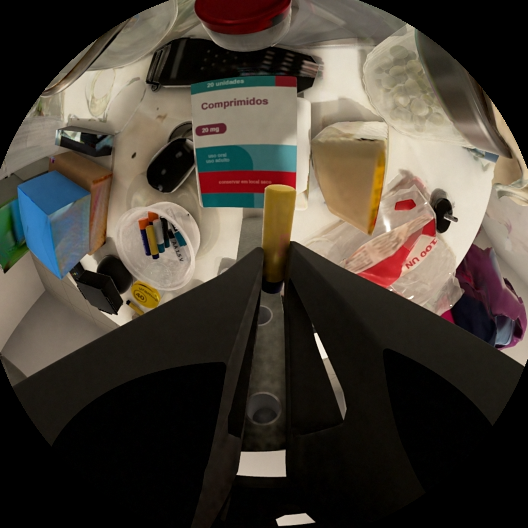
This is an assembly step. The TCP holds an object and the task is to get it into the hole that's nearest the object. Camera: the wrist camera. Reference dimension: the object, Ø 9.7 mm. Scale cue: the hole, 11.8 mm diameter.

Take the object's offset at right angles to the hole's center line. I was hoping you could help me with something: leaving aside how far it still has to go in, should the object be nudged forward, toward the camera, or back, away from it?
back
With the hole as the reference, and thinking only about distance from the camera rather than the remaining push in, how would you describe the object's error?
Closer to the camera than the target
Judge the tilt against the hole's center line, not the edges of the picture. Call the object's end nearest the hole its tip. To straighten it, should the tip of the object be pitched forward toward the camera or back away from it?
The tip should be pitched forward toward the camera.
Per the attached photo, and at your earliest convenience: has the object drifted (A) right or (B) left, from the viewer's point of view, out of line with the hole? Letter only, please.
A
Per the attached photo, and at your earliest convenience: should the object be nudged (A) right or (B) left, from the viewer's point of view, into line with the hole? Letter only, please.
B
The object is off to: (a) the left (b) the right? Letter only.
b
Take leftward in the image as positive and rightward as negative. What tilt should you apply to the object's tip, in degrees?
-5°
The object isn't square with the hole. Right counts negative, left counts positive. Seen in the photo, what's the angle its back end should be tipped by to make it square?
5°
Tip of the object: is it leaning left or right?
Left.
